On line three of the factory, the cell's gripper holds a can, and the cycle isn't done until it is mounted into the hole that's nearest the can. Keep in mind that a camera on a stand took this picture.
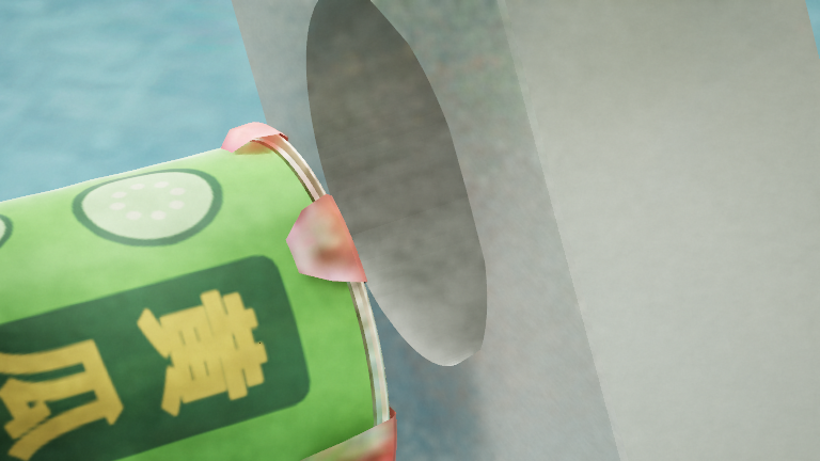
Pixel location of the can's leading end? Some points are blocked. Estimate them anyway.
[307, 320]

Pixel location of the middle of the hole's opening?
[389, 180]

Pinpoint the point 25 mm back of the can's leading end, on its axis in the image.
[171, 360]

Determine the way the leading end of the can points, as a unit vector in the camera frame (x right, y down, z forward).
[0.89, -0.24, 0.39]

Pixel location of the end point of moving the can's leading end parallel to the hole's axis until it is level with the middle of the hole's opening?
[420, 281]

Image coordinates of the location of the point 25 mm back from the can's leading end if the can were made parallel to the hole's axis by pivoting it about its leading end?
[171, 367]

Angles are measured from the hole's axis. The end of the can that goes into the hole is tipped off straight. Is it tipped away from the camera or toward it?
away

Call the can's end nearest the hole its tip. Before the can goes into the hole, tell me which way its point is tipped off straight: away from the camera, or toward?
Away

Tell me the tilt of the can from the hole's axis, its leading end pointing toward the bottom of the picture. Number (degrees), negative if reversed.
3

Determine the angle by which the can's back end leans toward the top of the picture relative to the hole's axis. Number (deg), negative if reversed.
3
